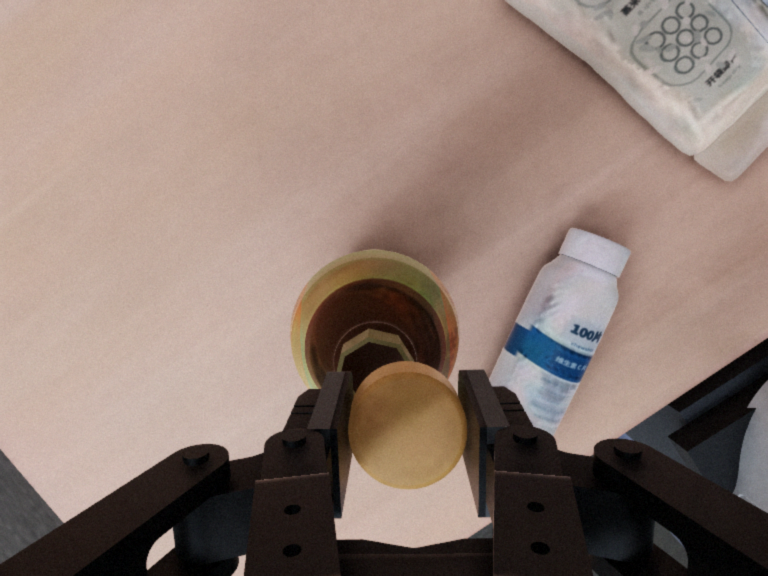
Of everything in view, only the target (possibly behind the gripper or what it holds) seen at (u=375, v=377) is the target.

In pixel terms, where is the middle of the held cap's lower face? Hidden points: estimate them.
(405, 414)

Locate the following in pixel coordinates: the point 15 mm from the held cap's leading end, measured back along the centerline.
(407, 431)

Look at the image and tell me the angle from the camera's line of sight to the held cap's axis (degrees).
16°

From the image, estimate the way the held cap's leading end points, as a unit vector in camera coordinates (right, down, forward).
[0.02, -0.06, 1.00]

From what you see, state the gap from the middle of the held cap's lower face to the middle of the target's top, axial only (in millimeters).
15.9 mm

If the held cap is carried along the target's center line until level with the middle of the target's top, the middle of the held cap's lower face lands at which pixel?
(403, 396)

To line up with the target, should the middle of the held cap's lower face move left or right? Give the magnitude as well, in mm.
Left, 8.3 mm

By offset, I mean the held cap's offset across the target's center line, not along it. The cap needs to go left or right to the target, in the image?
Left

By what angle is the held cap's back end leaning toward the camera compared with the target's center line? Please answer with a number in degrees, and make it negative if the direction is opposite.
5

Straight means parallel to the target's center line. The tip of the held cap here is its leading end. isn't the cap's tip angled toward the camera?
no

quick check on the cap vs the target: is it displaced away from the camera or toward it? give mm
away from the camera, 6.4 mm
